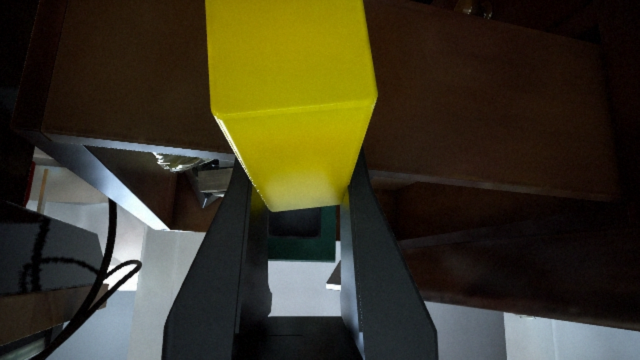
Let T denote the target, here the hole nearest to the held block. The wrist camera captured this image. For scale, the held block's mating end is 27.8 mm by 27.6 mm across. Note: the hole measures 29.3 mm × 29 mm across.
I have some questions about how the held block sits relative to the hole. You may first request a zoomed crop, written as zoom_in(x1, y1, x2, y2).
zoom_in(120, 0, 470, 350)
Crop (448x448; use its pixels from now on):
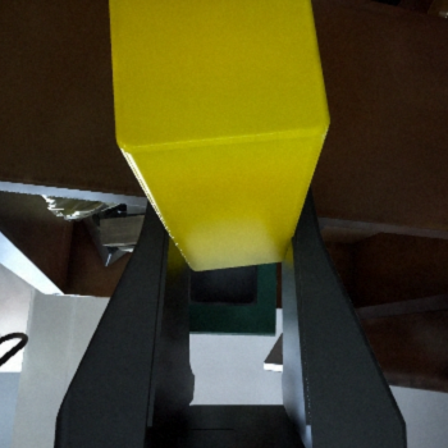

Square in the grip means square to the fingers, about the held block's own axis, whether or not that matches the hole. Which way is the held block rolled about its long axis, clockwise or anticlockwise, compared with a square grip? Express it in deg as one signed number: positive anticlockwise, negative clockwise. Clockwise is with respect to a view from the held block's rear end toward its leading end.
7

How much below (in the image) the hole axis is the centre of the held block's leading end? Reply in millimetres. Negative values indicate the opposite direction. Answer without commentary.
-1

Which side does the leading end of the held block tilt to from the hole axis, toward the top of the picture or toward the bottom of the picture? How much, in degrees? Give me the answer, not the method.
Down, 1°

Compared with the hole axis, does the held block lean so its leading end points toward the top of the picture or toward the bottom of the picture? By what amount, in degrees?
Down, 1°

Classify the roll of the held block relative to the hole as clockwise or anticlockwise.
Anticlockwise

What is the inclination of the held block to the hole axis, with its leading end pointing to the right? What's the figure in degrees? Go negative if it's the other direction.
-3

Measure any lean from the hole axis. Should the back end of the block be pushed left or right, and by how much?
Left, 3°

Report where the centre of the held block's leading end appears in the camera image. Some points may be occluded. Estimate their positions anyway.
(233, 220)

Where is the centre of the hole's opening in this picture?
(223, 270)

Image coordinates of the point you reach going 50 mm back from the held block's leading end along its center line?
(227, 149)

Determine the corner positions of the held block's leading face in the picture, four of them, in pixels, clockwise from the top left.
(181, 180), (275, 170), (287, 261), (189, 273)

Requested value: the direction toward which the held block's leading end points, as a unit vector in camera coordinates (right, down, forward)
[-0.02, 0.25, 0.97]

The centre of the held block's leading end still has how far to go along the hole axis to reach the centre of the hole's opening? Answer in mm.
Can't tell exactly when looking along the axis: about 78 to 102 mm. A side view would help.

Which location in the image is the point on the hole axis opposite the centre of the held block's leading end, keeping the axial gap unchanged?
(192, 222)

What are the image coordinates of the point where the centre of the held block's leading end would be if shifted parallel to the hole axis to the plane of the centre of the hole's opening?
(249, 268)

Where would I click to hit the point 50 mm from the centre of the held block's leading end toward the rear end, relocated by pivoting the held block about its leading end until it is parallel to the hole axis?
(212, 153)

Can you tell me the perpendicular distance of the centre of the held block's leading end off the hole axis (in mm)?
12 mm
